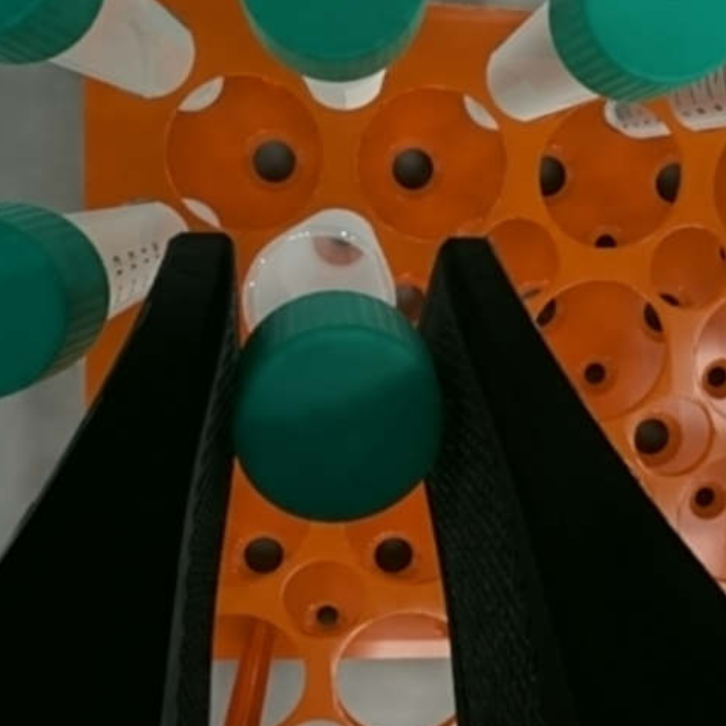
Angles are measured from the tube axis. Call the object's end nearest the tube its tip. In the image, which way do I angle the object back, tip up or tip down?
Tip down

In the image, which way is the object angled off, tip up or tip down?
Tip up

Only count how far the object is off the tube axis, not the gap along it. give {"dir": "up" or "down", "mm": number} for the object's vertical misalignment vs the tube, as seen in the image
{"dir": "down", "mm": 8.9}

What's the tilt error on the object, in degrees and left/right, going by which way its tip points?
5° left

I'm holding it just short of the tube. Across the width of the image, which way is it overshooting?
To the right.
